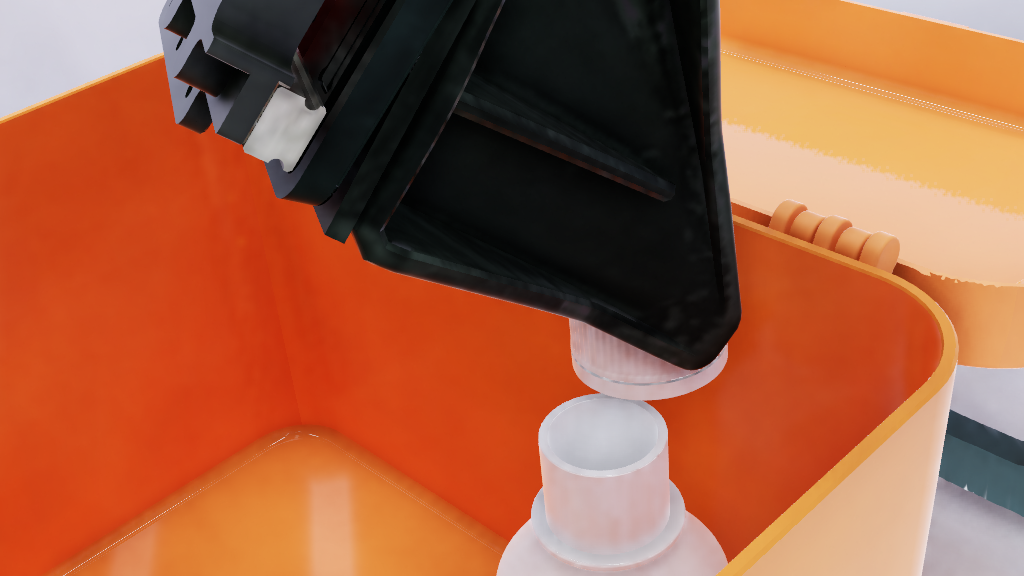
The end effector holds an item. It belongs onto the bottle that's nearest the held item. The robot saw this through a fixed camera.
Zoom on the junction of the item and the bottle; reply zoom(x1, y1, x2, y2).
zoom(450, 156, 870, 576)
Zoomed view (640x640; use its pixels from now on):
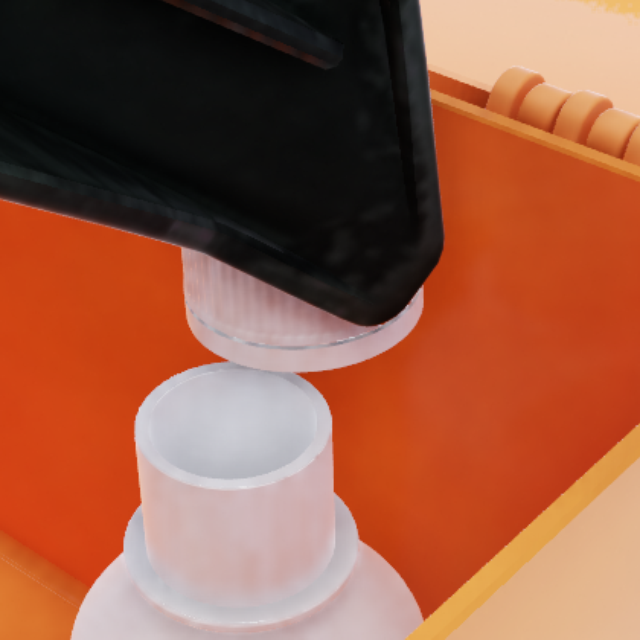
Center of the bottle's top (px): (232,422)
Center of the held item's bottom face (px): (304,304)
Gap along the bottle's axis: 6.8 mm
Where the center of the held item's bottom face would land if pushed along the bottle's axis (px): (305,349)
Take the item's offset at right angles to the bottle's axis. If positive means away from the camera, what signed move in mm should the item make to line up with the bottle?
-12.9 mm
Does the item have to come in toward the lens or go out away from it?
in
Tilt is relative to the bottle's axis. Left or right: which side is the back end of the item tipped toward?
Left
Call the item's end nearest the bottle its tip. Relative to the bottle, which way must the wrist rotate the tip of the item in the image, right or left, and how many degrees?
Left, 2 degrees
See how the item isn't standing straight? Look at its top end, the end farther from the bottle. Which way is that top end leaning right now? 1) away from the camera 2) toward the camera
1
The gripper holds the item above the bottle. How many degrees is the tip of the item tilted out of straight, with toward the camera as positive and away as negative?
+3°
